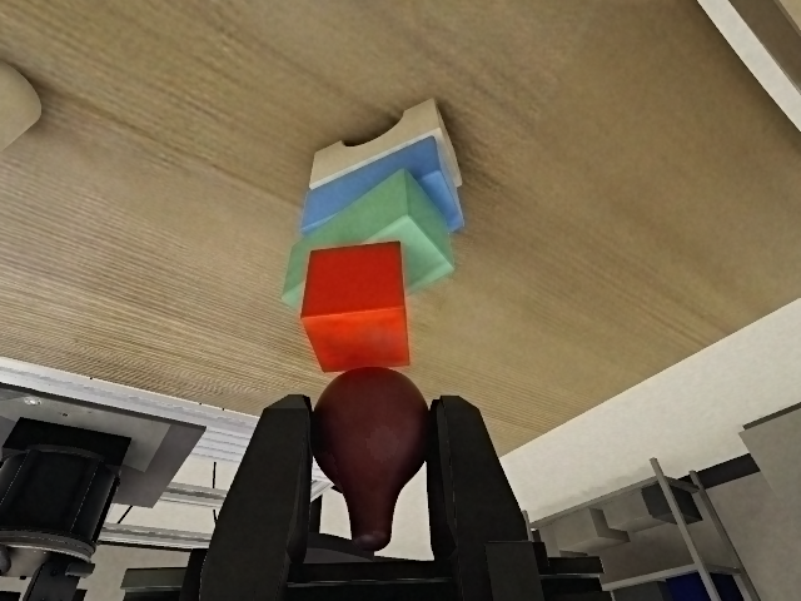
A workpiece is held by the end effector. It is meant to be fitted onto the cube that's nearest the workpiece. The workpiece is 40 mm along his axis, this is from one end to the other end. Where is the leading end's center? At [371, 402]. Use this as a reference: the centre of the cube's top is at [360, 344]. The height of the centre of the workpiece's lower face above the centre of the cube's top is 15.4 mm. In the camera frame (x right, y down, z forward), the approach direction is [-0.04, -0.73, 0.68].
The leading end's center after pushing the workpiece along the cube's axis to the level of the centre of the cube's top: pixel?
[371, 357]

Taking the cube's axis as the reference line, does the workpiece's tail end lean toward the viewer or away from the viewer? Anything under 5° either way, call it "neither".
Toward

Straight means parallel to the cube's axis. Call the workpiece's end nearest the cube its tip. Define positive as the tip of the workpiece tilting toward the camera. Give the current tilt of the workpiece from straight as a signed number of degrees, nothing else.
-12

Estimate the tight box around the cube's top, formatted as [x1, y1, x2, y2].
[298, 307, 413, 375]

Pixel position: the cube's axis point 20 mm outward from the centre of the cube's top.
[359, 404]

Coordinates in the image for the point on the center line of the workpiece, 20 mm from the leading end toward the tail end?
[371, 464]

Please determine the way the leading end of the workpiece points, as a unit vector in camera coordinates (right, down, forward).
[-0.05, -0.58, 0.81]

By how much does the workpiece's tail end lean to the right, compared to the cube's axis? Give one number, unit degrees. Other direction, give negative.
0

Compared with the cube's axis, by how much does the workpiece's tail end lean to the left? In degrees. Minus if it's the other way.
0

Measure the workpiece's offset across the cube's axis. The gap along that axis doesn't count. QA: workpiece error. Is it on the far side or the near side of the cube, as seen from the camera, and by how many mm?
Far side, 6.7 mm
